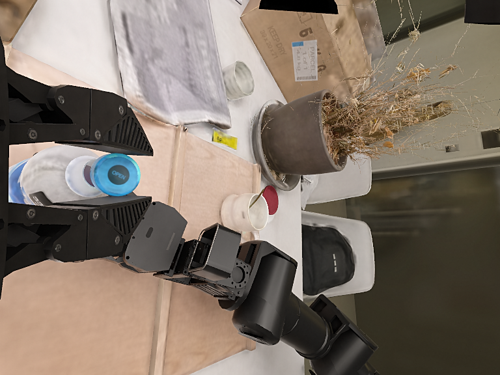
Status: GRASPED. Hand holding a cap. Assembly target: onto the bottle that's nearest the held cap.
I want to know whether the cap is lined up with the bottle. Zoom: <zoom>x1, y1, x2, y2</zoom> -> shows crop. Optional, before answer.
<zoom>70, 110, 170, 210</zoom>
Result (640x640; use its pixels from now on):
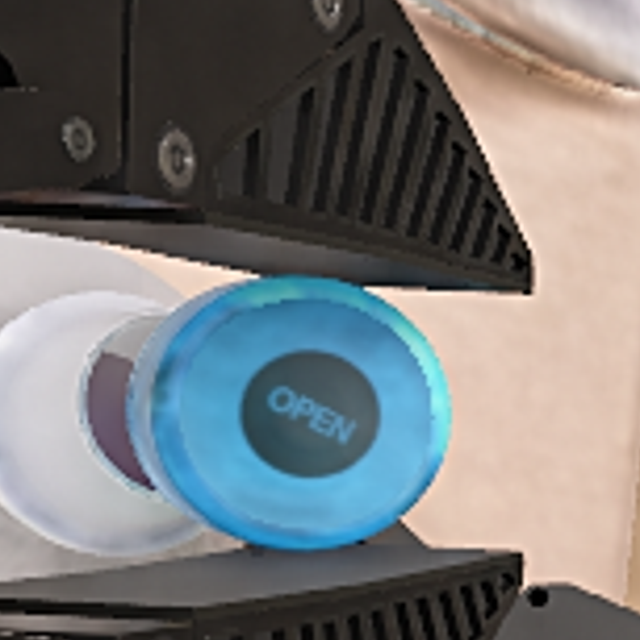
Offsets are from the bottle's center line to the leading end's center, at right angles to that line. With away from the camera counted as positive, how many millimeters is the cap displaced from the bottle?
2 mm
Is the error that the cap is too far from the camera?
Yes
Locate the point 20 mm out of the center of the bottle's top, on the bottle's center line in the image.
[269, 385]
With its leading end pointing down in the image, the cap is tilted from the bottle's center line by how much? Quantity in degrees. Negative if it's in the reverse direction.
-4
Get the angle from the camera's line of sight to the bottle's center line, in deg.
27°
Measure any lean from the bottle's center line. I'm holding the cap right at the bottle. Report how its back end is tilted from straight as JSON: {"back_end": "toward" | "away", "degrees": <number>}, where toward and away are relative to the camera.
{"back_end": "toward", "degrees": 20}
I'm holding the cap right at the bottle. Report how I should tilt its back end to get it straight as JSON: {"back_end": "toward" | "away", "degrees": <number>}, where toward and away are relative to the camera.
{"back_end": "away", "degrees": 20}
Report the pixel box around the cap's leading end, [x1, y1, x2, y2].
[126, 278, 419, 541]
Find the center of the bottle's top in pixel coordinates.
[182, 408]
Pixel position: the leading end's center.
[279, 410]
